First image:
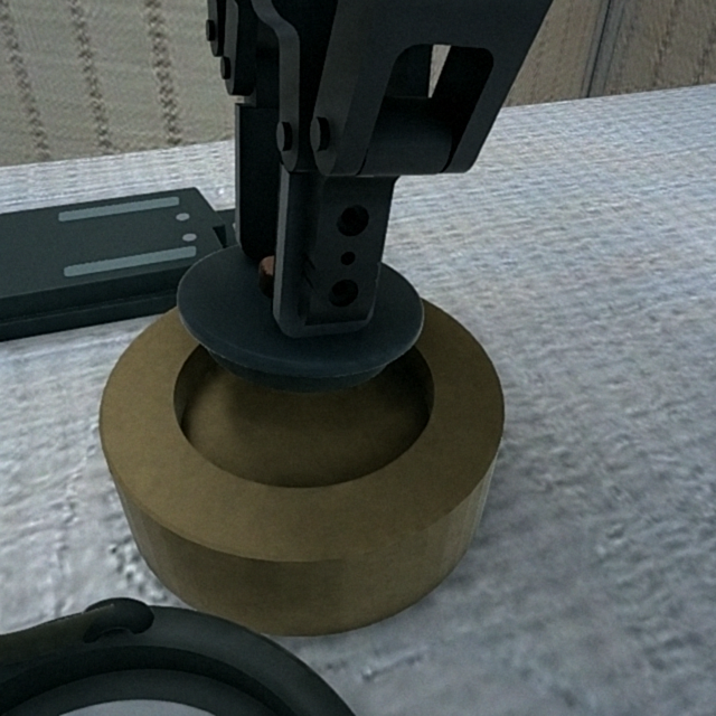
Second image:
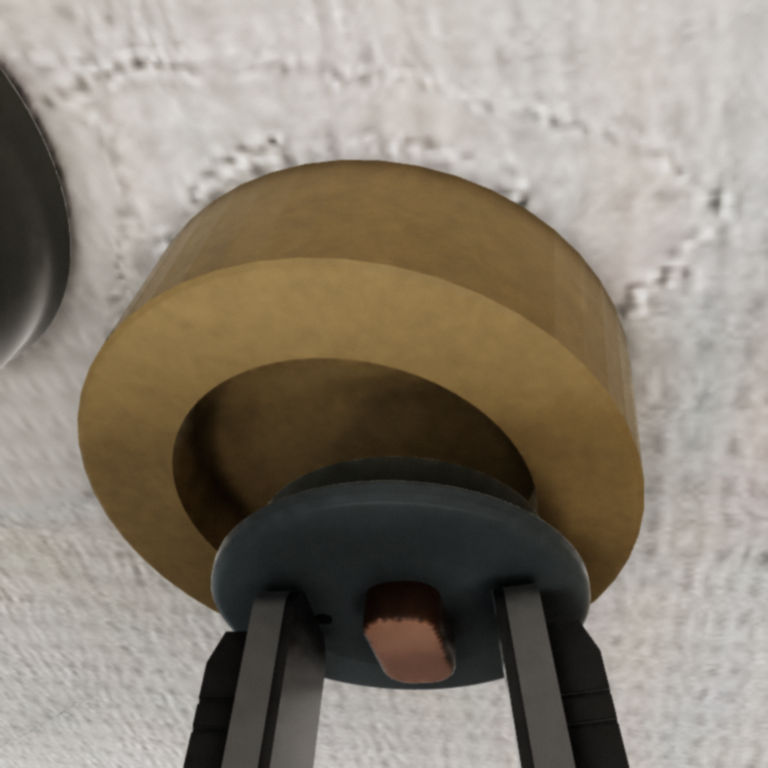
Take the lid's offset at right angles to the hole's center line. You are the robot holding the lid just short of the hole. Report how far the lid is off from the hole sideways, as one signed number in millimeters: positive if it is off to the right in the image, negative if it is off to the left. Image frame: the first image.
-1.0 mm

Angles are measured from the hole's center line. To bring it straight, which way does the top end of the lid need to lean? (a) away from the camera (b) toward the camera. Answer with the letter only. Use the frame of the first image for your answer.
b

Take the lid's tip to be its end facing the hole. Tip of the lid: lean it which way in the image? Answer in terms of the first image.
Right

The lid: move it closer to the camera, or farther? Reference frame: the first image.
Closer

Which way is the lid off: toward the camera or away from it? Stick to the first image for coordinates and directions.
Away from the camera, 10.2 mm.

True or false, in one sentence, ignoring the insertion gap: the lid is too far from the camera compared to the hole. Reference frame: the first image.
True, it is too far from the camera.
